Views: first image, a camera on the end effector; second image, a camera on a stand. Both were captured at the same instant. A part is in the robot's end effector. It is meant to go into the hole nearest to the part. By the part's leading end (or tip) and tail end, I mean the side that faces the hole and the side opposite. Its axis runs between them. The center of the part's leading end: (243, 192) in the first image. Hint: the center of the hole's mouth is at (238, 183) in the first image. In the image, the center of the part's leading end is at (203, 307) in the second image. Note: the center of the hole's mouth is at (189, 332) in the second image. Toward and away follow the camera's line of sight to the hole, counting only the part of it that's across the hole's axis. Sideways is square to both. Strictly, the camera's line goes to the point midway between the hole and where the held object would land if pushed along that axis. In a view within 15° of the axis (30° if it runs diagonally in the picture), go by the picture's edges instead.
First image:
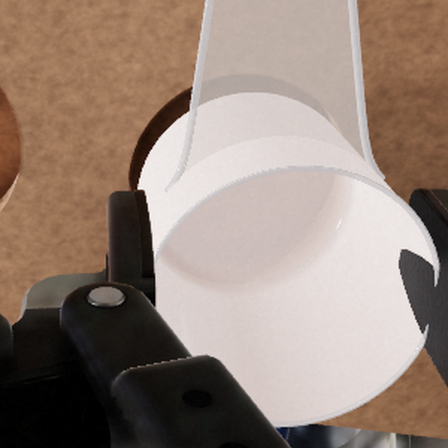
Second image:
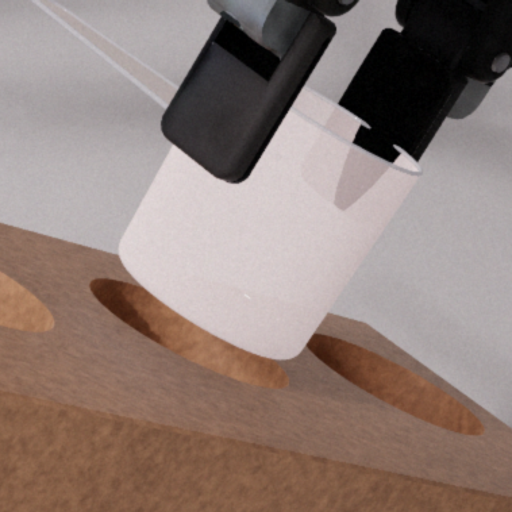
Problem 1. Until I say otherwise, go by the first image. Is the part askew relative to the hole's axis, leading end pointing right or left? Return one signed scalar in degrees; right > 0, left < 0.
-1.0
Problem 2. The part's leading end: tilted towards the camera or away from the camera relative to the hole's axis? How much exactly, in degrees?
Towards, 4.1°
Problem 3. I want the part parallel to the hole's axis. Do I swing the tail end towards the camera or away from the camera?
Towards
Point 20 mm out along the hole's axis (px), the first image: (249, 216)
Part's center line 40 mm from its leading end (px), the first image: (280, 283)
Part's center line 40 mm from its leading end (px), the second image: (303, 144)
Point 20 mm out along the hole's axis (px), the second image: (233, 248)
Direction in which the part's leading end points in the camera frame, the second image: [-0.51, 0.83, 0.20]
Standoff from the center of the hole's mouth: 6.1 mm
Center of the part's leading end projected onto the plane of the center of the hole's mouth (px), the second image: (190, 332)
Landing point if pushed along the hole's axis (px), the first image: (239, 183)
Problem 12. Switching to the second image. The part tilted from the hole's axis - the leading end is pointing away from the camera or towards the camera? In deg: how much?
Away, 0.1°
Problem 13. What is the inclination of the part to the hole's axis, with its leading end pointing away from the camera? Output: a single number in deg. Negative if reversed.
0.1
